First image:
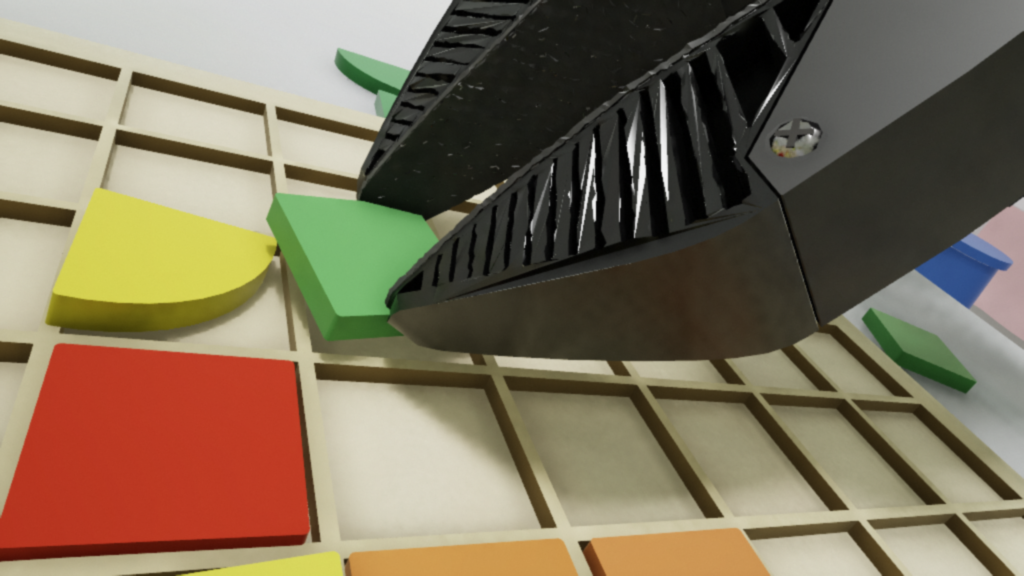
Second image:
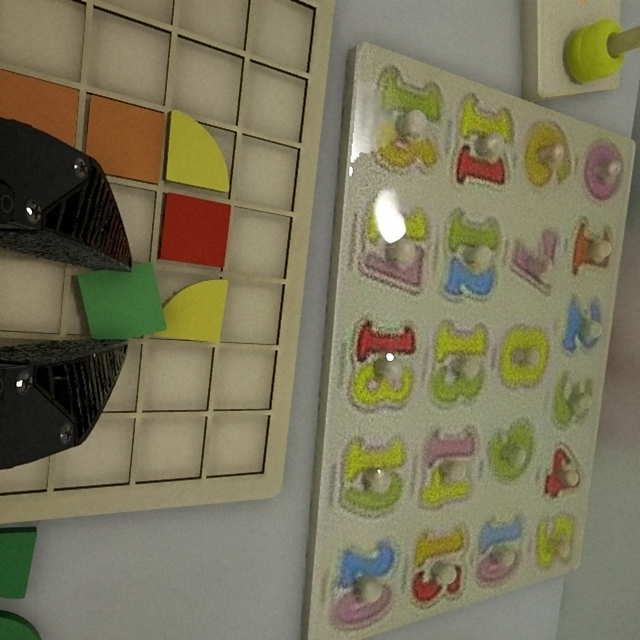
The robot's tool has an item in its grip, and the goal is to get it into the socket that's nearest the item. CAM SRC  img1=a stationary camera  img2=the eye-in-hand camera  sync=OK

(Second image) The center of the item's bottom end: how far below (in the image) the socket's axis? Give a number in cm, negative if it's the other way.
0.08

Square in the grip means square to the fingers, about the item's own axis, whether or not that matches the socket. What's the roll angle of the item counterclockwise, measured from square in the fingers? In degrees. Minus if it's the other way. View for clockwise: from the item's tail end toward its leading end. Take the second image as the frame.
15
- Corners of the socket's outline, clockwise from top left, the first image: (295, 243), (444, 265), (487, 366), (310, 353)

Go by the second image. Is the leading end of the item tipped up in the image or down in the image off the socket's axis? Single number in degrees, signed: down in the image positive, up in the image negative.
6

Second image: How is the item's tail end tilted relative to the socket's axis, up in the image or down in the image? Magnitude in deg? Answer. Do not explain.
Up, 6 deg
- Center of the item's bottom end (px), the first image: (371, 275)
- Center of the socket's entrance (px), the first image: (388, 302)
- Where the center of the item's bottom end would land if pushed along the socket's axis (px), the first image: (363, 298)
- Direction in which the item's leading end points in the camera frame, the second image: [-0.42, -0.02, 0.91]
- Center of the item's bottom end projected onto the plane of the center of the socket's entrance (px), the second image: (120, 302)

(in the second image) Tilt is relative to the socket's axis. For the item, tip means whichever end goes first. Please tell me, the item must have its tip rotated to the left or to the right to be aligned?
To the left.
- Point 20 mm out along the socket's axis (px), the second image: (117, 305)

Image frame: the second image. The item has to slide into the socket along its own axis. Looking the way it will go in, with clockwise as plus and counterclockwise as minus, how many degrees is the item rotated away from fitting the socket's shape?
-17°

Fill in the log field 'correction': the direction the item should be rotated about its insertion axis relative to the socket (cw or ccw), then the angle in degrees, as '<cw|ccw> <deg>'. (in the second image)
cw 17
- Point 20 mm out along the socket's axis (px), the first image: (425, 199)
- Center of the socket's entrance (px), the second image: (109, 300)
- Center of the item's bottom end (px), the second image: (122, 303)
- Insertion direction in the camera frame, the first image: [-0.38, 0.79, 0.48]
